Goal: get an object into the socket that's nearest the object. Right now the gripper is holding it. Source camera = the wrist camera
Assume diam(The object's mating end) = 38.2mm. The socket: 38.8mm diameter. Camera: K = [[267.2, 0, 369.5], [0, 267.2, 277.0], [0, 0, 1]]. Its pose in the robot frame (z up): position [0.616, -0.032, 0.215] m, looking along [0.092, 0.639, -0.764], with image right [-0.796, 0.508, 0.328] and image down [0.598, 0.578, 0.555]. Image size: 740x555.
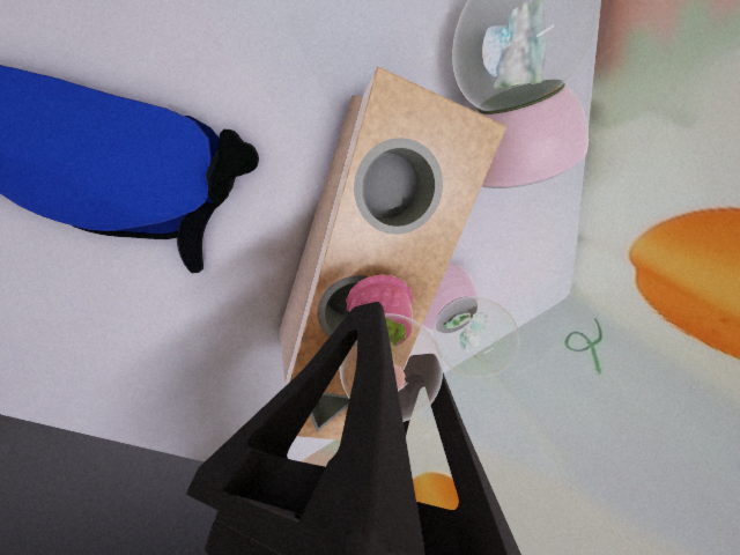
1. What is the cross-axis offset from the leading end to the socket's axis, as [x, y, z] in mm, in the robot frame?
[16.3, 2.0, 0.6]
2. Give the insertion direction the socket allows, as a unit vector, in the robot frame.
[0.00, 0.31, -0.95]
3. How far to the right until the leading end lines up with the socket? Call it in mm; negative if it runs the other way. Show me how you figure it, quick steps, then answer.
Leading end at (379, 299), socket at (357, 312)
Gap along the axis ≈ 7.1 mm
Pushed straight in, it lands at (377, 294)
Its miss has a component of 24.4 px to the right
Scale that way ≈ 1.67 px/mm
Offset = 24.4 / 1.67 = 14.6 mm
So: -14.6
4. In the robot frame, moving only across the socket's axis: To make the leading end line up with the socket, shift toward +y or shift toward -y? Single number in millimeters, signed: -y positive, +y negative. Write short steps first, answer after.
Move to the right ≈ -14.6 mm, along [-0.94, 0.33, 0.11]
Move further from the camera ≈ 7.5 mm, along [0.34, 0.89, 0.29]
y: -14.6 × 0.33 + 7.5 × 0.89 = 1.9 mm
So: -1.9
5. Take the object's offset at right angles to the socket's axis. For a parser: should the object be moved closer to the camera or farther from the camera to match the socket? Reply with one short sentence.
It should be moved farther from the camera.
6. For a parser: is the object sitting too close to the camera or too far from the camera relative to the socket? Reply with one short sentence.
It is too close to the camera.
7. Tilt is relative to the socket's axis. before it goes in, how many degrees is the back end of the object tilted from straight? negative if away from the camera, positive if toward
-16°
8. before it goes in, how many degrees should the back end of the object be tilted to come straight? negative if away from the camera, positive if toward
+16°
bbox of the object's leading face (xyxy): [346, 273, 411, 321]
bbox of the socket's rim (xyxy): [324, 282, 388, 340]
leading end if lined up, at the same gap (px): (358, 318)
